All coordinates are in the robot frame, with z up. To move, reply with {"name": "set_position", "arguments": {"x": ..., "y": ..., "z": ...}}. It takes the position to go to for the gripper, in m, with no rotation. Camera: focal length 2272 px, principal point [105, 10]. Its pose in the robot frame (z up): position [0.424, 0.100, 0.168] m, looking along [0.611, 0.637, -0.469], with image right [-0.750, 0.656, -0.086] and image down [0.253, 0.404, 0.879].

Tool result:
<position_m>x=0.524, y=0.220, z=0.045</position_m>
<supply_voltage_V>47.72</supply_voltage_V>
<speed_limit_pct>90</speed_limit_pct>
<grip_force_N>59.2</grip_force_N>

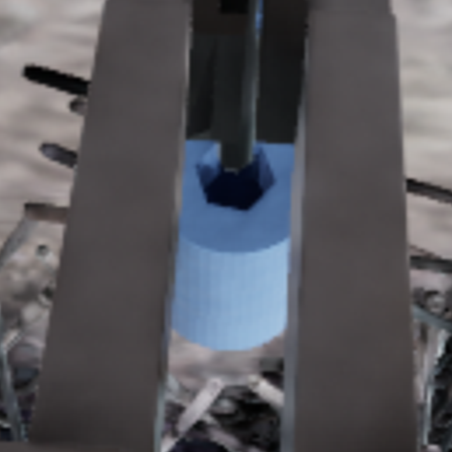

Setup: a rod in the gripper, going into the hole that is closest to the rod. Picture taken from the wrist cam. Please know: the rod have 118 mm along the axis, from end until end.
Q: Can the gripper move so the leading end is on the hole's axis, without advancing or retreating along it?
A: {"name": "set_position", "arguments": {"x": 0.524, "y": 0.220, "z": 0.041}}
